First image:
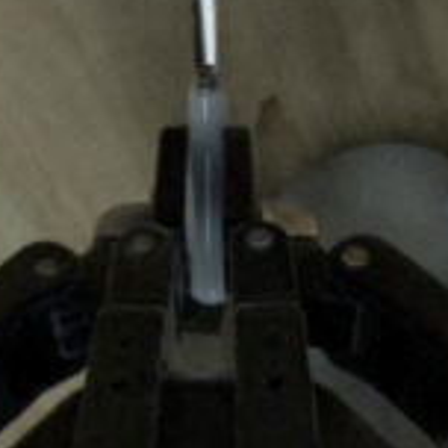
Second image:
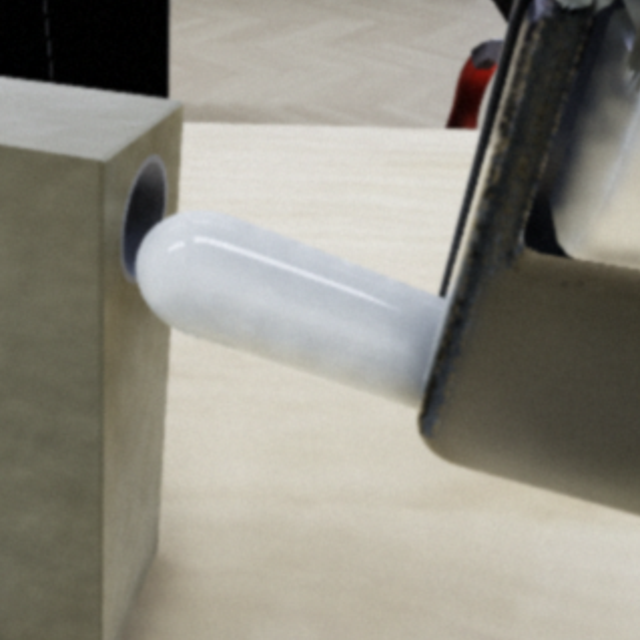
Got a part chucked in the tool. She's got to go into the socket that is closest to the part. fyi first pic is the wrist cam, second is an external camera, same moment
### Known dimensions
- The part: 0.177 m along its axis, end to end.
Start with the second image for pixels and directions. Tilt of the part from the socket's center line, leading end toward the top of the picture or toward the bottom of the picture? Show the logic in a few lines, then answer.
Leading end at [141, 249]
20 mm back along its center line: [325, 315]
If it were straight, that would be at [333, 286]
The difference has a component of 30.4 px toward the bottom of the picture
At about 10.2 px/mm, that's 30.4 / 10.2 = 3.0 mm
Its rear end leans asin(3.0 / 20) = 9° that way, so its leading end points toward the top of the picture
Final answer: up
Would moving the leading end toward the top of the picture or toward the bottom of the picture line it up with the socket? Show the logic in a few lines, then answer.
Leading end at [141, 249], socket at [145, 219]
Gap along the axis ≈ 2.8 mm
Pushed straight in, it lands at [116, 245]
Its miss has a component of 30.2 px toward the bottom of the picture
Scale that way ≈ 8.99 px/mm
Offset = 30.2 / 8.99 = 3.4 mm
Final answer: up
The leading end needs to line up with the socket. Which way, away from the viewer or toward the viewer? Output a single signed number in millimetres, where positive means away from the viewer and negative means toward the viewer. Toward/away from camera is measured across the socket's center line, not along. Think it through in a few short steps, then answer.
The second image: leading end at [141, 249], socket at [145, 219]
The first image: leading end at [211, 300], socket at [178, 304]
Let g be the gap along the axis, d the offset away from the second image's camera, and s the offset downward in the second image
s ≈ 3.4 mm
In the second image it looks 0.1 mm out along the axis: 0.95 g + 0.3 d - 0.01 s = 0.1
In the first image it looks 8.6 mm across the axis (right is positive): -0.74 d + 0.68 s = 8.6
Solving: g = 2.8 mm, d = -8.5 mm
Final answer: 8.5
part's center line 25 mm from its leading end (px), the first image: [209, 220]
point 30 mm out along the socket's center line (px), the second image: [409, 266]
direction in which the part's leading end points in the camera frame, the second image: [-0.92, -0.33, 0.22]
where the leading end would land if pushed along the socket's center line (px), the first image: [212, 307]
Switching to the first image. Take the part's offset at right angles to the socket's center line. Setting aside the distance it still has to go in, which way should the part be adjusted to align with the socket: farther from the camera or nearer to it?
Farther
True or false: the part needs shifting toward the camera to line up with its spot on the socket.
False
